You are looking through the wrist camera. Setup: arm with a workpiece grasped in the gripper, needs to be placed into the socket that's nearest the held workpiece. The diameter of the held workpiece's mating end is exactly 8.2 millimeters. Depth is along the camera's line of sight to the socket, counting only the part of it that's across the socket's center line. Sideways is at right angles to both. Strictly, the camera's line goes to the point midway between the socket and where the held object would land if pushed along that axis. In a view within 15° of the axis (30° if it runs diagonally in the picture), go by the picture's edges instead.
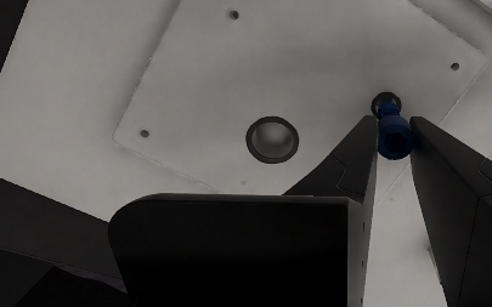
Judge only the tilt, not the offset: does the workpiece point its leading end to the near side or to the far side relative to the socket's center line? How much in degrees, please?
3 degrees to the far side
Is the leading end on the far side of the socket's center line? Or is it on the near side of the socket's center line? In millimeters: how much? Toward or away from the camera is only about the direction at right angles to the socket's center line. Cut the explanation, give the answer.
0 mm
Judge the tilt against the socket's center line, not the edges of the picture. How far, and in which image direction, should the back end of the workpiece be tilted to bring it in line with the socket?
4° to the right
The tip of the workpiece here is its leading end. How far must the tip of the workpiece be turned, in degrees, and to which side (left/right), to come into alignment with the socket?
4 degrees, left
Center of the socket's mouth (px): [386, 106]
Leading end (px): [387, 110]
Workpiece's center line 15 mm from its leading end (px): [391, 125]
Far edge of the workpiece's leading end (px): [391, 119]
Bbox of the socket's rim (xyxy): [375, 96, 396, 116]
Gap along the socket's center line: 3 mm
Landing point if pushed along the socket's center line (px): [386, 107]
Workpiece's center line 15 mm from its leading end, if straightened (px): [394, 126]
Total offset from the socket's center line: 0 mm
